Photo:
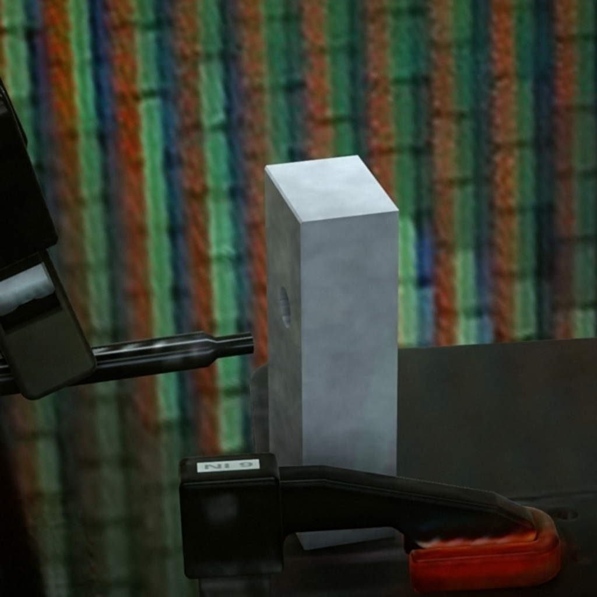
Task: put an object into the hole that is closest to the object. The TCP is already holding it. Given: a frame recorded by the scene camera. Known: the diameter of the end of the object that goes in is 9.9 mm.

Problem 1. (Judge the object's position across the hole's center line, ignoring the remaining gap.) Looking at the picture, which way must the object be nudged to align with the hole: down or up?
Up
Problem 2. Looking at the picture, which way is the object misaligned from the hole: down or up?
Down
